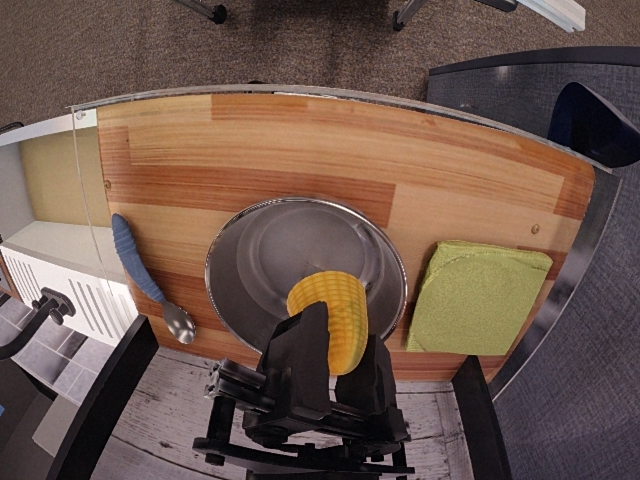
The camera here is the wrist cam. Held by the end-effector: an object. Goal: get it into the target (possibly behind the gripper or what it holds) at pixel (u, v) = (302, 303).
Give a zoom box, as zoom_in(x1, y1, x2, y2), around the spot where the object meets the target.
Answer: zoom_in(100, 70, 480, 450)
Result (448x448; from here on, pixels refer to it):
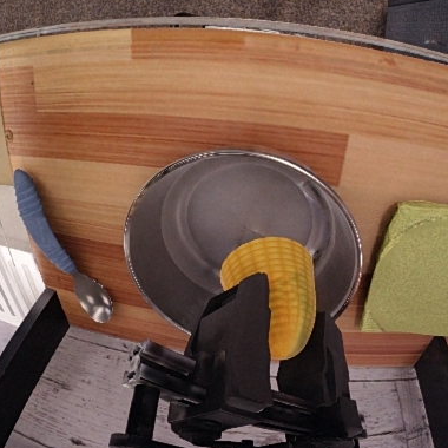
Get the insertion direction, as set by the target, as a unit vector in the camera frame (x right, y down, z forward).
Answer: [0.07, -0.46, 0.88]
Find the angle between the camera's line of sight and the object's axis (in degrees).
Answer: 46
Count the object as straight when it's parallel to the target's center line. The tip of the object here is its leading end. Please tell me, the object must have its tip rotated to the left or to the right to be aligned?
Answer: To the right.
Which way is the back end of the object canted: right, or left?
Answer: It's canted right.
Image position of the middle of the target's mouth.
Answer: (238, 274)
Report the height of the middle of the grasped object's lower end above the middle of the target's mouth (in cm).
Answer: 0.69
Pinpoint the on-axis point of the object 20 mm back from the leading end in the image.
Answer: (275, 309)
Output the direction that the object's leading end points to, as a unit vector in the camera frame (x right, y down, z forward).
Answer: [-0.13, -0.53, 0.84]
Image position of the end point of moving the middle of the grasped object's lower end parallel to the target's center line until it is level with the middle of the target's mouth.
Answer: (268, 263)
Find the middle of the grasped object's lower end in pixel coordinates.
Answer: (267, 273)
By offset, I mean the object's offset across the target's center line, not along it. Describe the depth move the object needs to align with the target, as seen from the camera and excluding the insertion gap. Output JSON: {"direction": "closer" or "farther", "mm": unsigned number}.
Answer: {"direction": "farther", "mm": 8.7}
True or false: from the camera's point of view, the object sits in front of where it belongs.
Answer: True
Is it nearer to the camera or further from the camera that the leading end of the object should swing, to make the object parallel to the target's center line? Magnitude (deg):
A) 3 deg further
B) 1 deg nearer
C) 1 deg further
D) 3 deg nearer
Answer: A
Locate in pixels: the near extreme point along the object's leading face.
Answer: (274, 236)
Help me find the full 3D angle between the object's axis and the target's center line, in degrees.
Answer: 12
